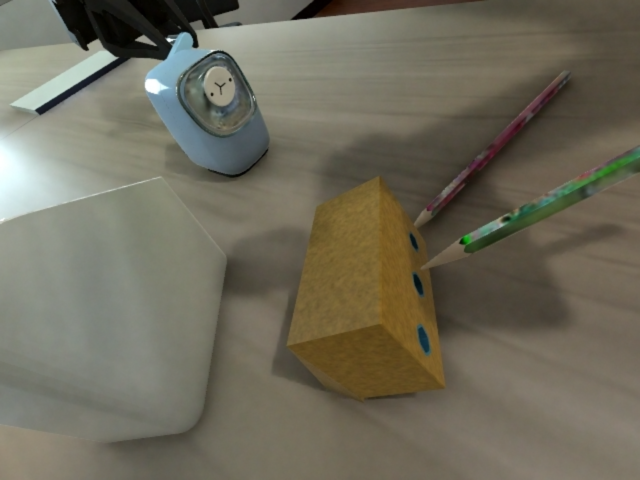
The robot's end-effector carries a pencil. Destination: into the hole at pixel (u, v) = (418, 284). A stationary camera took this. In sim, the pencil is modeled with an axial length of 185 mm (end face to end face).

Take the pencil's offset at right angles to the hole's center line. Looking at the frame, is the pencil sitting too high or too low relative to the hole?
Too high
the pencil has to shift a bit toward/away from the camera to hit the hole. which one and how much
away, 7.5 mm
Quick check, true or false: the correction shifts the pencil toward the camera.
False
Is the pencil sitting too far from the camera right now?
No
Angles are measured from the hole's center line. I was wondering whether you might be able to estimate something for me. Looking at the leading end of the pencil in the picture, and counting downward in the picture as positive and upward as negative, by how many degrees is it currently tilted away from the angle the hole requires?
+9°
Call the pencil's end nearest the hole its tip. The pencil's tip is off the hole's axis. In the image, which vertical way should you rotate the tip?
Up
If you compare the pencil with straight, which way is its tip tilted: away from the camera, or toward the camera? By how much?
Away from the camera, 4 degrees
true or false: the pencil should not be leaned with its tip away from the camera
true
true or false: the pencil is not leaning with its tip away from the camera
false
